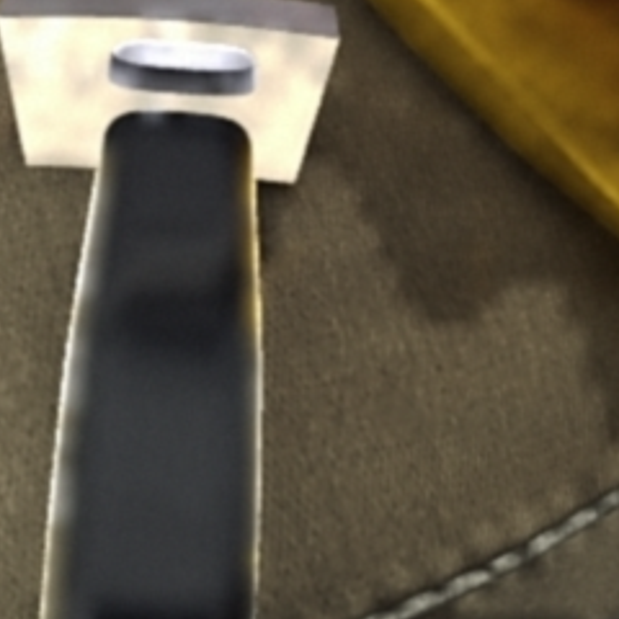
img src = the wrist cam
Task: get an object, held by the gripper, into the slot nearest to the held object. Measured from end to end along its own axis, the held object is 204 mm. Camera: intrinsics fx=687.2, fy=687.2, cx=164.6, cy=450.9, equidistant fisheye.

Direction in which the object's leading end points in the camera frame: [0.06, -0.97, 0.25]

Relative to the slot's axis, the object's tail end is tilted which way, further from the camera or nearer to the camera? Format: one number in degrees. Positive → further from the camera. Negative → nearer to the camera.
1

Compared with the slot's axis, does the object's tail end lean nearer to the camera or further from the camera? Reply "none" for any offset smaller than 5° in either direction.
none
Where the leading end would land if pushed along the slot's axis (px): (181, 86)

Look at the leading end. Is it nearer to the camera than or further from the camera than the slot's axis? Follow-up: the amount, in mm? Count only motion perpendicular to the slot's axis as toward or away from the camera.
Further, 7.4 mm
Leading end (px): (179, 126)
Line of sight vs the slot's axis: 42°
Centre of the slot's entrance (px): (183, 69)
